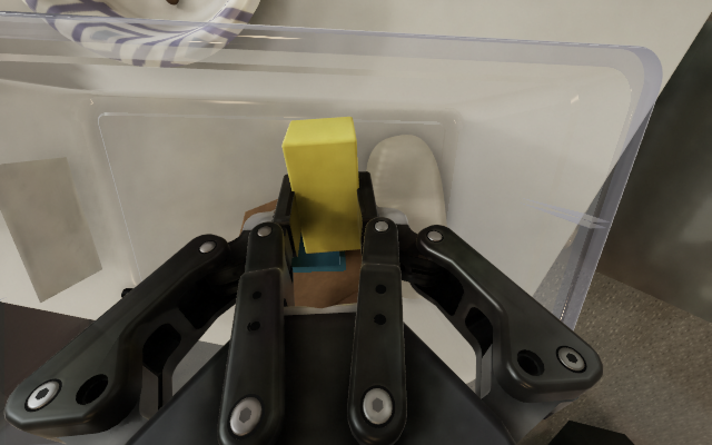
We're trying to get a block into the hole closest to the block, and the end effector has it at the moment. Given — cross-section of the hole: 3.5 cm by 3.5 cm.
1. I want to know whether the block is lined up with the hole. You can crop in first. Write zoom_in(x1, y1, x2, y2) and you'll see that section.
zoom_in(210, 30, 460, 280)
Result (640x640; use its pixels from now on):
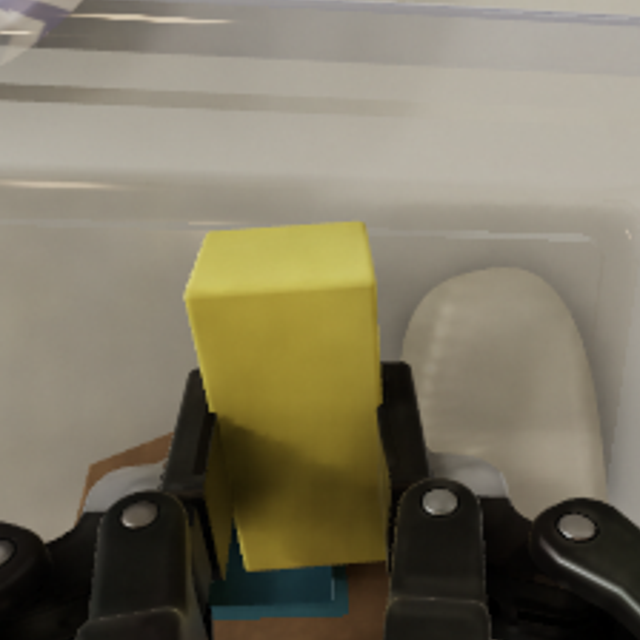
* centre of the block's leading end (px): (317, 521)
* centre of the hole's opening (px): (254, 538)
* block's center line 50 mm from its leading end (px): (290, 308)
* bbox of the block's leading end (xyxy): [245, 476, 389, 574]
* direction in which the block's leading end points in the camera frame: [0.05, 0.78, 0.62]
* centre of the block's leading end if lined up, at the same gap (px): (251, 518)
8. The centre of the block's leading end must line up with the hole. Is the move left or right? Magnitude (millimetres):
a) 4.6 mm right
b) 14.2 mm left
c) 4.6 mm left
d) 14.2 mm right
b
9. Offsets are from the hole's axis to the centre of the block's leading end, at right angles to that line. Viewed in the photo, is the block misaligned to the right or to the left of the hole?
Right
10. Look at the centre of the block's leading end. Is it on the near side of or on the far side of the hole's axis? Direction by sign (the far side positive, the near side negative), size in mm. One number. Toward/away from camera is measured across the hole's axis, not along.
-2.6
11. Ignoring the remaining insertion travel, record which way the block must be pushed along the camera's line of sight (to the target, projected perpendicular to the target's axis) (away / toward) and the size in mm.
Away, 2.6 mm
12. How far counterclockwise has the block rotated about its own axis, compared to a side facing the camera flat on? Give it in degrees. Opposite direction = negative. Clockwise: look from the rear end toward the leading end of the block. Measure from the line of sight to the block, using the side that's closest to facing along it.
-4
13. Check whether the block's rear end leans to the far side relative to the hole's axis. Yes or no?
yes
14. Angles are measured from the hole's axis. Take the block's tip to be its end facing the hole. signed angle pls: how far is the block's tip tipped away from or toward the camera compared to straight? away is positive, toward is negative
-13°
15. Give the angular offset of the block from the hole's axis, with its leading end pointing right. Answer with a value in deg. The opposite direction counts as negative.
3
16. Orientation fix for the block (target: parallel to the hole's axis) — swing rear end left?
no
